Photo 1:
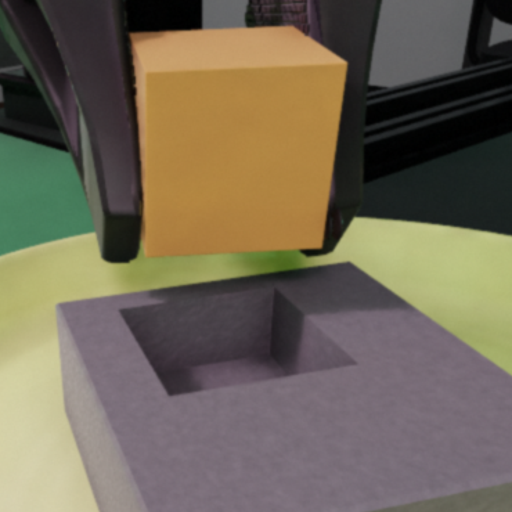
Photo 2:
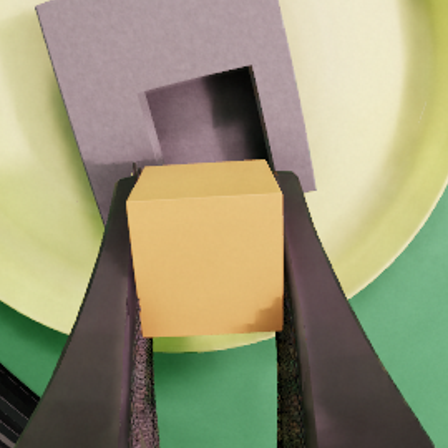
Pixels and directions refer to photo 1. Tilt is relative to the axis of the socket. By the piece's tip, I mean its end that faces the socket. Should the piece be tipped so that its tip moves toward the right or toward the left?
Its tip should move toward the right.
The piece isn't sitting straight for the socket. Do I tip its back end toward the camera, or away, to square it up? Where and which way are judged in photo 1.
Away
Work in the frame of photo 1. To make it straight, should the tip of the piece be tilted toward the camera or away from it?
The tip should be tilted 3.9° toward the camera.
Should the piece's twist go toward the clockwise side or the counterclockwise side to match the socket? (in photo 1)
counterclockwise
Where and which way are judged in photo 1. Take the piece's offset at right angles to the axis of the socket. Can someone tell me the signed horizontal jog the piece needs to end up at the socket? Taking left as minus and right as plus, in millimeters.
+2.4 mm
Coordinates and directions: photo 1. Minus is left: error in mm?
-2.4 mm
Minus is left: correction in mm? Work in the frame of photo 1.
2.4 mm
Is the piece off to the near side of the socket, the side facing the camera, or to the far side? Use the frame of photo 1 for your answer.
far
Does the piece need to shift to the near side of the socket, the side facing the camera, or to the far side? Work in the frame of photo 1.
near
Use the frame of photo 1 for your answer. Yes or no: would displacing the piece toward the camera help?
Yes
